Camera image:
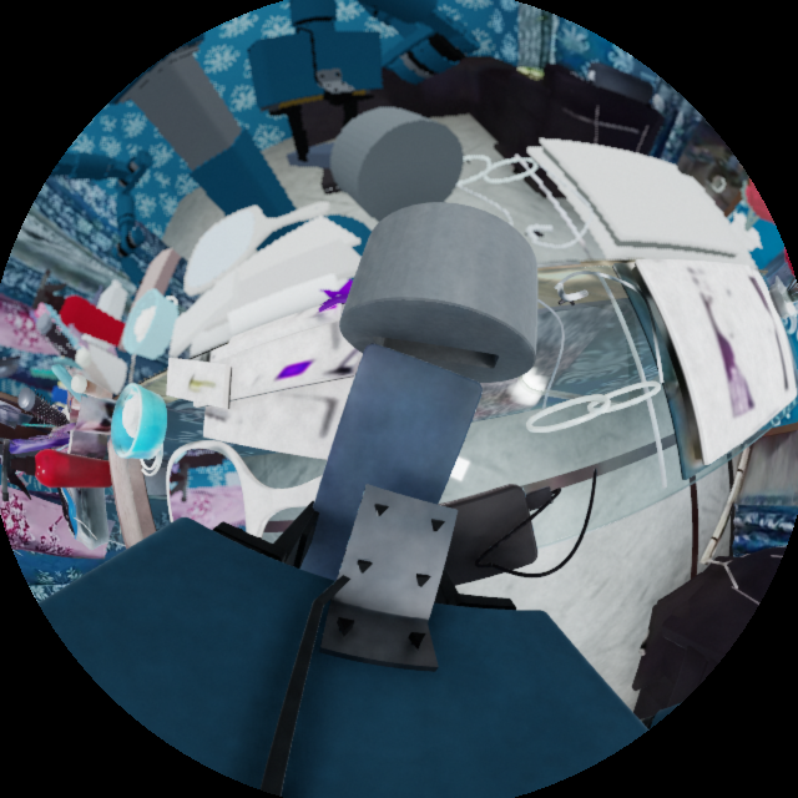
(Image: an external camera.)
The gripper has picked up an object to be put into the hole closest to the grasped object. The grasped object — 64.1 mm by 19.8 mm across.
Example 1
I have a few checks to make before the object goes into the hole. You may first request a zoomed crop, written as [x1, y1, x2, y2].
[300, 270, 570, 540]
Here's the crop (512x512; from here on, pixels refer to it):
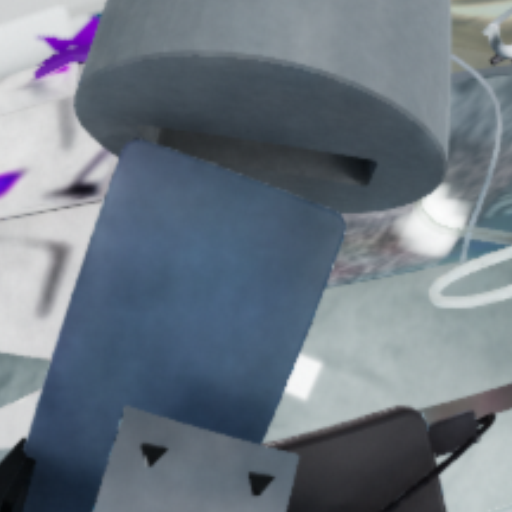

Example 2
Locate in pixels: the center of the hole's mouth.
[256, 155]

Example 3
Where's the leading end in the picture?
[238, 175]

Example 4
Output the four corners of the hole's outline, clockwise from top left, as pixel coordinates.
[135, 124], [379, 161], [367, 187], [153, 152]

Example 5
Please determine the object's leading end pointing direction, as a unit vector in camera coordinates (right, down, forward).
[0.34, -0.94, -0.06]

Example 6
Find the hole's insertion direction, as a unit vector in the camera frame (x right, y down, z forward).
[0.21, -0.96, 0.18]

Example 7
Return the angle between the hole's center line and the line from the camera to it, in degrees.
69°

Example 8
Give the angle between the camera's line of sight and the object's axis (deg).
85°

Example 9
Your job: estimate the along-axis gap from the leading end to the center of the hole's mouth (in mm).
6 mm

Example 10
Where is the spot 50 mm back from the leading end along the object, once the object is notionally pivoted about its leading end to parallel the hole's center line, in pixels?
[200, 355]

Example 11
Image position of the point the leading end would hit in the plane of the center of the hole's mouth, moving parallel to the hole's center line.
[242, 154]

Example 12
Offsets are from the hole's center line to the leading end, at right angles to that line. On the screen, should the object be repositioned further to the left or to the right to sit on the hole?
It should be repositioned further to the right.

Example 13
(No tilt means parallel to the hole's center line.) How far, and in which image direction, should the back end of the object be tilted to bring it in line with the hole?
8° to the right

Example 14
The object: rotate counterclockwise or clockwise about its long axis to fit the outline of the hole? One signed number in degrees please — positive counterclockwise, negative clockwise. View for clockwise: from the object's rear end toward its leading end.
16

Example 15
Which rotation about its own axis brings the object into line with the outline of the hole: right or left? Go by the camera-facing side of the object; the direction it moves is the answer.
left

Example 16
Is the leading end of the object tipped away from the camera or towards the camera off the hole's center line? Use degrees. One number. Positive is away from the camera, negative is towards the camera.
-13

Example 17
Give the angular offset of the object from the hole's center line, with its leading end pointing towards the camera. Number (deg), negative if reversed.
13
